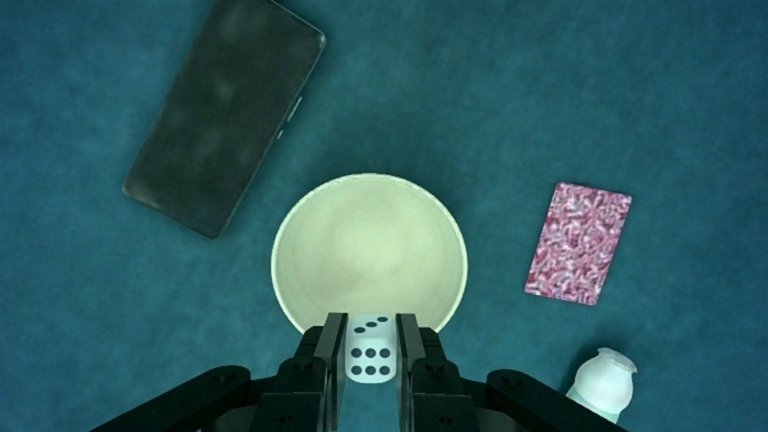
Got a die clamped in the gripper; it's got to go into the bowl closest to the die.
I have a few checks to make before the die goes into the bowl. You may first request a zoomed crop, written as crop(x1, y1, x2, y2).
crop(150, 72, 510, 432)
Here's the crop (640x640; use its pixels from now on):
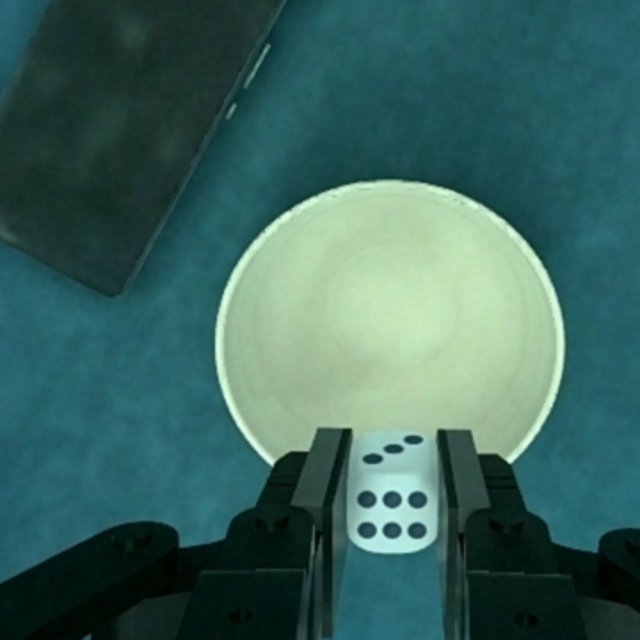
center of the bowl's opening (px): [390, 354]
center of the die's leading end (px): [393, 465]
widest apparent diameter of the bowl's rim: 335 px
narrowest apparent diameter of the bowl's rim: 313 px
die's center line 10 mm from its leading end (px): [393, 492]
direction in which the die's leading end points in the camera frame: [-0.03, -0.26, 0.97]
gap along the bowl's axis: 95.3 mm
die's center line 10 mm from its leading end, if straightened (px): [392, 491]
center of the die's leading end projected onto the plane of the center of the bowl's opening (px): [396, 319]
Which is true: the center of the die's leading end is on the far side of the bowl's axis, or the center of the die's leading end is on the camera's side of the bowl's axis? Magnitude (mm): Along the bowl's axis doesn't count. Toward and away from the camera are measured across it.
12.0 mm to the camera's side
